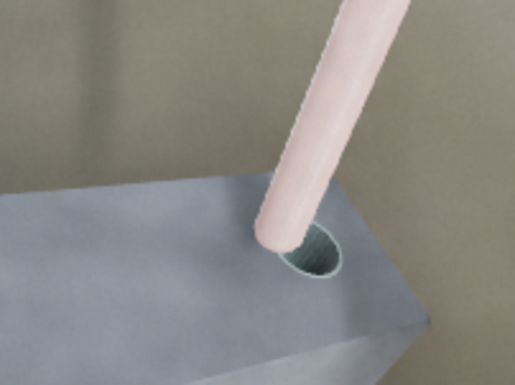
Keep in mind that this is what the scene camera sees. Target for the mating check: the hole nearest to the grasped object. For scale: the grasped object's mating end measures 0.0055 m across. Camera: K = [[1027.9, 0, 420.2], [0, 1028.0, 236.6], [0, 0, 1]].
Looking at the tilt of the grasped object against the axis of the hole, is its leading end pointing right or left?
Right
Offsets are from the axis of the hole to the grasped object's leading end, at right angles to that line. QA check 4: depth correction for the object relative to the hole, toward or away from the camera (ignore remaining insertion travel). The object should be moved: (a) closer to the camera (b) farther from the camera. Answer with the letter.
b
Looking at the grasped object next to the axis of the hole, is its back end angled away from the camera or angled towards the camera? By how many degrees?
Away, 3°
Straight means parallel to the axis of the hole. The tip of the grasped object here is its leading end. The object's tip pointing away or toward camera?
toward
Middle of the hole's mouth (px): [306, 246]
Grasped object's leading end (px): [274, 242]
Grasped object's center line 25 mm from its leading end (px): [361, 36]
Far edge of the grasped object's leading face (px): [283, 231]
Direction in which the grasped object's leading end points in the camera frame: [-0.39, 0.76, 0.52]
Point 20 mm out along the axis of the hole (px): [398, 121]
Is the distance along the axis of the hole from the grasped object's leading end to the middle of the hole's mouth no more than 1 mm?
No
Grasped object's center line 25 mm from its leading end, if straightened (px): [397, 67]
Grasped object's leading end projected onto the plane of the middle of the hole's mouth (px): [258, 265]
